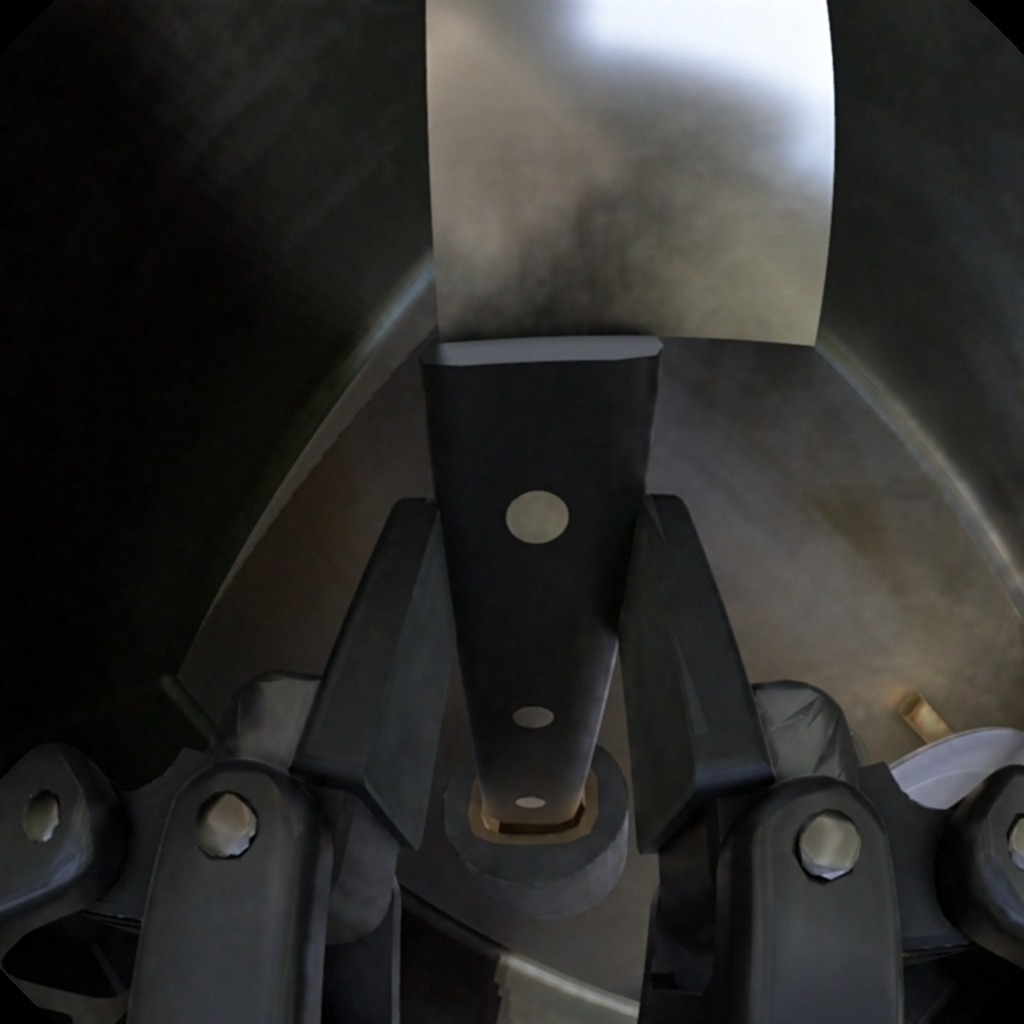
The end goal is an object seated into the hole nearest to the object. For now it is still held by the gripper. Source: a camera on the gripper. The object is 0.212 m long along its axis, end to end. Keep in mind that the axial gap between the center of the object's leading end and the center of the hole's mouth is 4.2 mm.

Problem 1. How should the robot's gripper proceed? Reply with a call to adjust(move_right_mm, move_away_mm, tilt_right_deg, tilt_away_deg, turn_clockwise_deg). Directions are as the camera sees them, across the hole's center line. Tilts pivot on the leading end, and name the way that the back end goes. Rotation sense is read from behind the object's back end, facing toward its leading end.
adjust(-0.4, -0.2, -7, 8, 0)
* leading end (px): (531,791)
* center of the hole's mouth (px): (532,799)
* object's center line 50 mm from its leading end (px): (532,695)
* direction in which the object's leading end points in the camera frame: [0.03, 0.83, 0.55]
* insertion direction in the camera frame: [0.17, 0.87, 0.45]
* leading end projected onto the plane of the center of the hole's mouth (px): (533,798)
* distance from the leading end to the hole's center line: 0.4 mm
